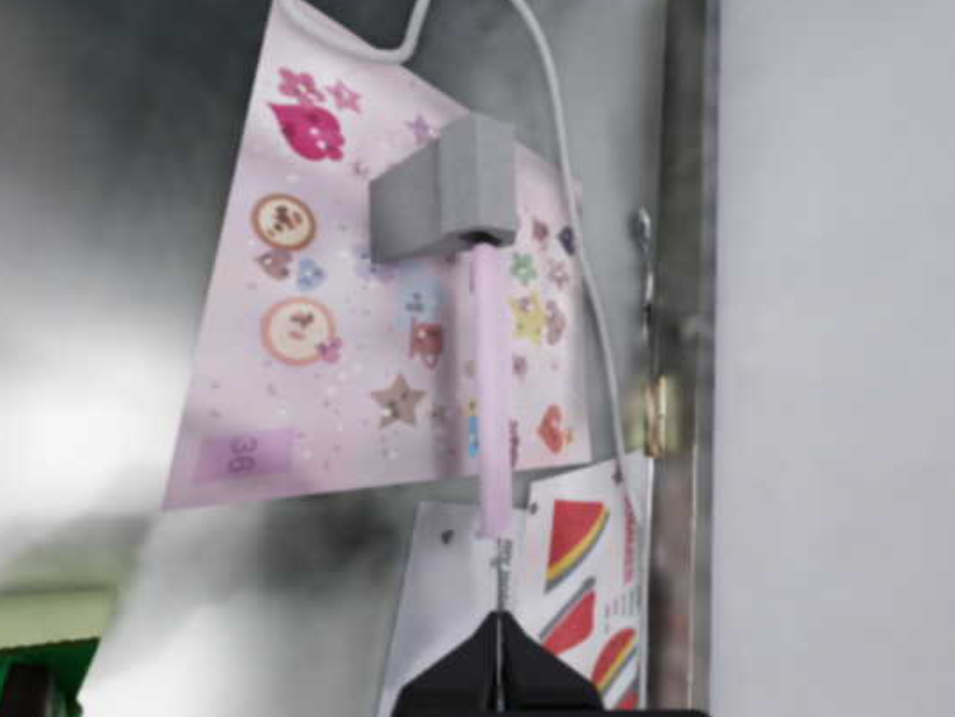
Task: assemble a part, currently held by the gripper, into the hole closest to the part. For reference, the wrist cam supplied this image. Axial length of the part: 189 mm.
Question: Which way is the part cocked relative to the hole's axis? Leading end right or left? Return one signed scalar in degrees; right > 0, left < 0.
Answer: 0.8
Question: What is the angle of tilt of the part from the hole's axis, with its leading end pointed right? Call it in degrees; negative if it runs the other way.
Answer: 0.8
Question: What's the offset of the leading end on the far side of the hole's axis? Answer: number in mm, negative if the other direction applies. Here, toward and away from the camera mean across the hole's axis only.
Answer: 3
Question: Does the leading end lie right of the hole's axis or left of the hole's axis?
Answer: Right
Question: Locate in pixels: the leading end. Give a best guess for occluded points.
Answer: (487, 246)
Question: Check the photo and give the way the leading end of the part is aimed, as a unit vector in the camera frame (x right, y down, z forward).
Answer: [-0.03, -1.00, 0.03]
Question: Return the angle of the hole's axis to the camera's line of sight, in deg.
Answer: 71.4°
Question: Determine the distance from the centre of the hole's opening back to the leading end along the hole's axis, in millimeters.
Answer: 2 mm
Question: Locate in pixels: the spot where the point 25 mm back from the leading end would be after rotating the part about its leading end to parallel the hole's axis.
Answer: (490, 310)
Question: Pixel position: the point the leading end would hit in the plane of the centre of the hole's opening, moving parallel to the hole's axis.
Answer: (487, 242)
